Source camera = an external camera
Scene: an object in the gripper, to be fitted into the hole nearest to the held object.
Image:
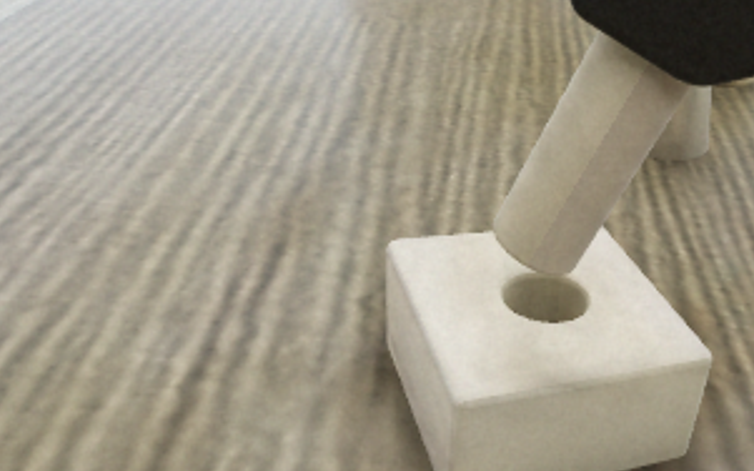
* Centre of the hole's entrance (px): x=546, y=294
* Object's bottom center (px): x=532, y=247
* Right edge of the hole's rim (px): x=589, y=299
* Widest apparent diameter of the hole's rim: 86 px
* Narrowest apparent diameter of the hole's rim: 47 px
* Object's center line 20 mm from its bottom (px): x=642, y=67
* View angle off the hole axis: 57°
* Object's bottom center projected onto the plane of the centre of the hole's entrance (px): x=522, y=340
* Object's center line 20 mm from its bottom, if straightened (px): x=556, y=35
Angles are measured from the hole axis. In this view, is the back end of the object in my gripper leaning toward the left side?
No
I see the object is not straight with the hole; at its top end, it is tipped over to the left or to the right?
It is tipped to the right.
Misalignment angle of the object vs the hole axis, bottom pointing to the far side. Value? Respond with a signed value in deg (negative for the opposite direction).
0
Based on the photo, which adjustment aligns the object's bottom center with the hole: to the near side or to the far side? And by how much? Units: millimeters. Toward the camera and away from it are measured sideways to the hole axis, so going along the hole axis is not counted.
Far side, 9.2 mm
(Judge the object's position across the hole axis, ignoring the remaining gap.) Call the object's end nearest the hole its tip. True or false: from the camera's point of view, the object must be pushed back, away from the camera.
True
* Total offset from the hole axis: 9.4 mm
